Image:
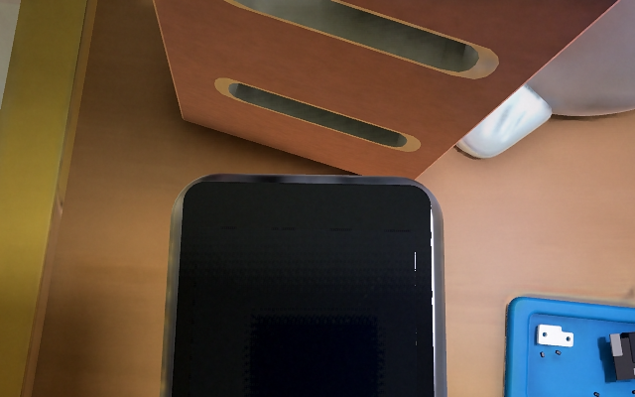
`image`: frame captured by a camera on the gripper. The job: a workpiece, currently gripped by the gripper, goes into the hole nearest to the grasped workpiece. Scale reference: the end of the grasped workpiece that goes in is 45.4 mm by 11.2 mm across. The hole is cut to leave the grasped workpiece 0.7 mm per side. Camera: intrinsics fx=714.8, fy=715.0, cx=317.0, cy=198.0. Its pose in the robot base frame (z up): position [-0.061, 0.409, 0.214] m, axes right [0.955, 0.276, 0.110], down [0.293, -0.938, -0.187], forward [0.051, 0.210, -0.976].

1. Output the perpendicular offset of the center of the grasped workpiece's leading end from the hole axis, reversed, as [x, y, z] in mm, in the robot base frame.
[-0.4, 0.0, 0.4]
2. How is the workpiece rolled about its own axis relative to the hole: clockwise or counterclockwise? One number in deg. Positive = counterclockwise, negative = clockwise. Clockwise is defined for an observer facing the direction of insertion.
7
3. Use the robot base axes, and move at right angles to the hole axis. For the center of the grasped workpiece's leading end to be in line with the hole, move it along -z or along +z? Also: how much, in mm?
0.4 mm +z
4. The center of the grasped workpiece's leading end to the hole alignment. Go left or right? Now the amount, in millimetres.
0.4 mm left
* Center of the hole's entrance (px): [351, 24]
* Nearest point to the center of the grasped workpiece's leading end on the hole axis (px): [306, 175]
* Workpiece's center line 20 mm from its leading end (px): [305, 295]
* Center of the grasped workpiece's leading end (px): [307, 176]
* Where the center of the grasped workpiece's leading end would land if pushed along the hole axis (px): [352, 26]
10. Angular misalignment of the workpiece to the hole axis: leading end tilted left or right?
Left
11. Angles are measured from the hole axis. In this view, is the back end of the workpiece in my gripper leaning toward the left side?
No
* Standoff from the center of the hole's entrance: 28.6 mm
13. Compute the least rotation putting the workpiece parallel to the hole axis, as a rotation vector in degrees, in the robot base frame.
[1, 0, -15]
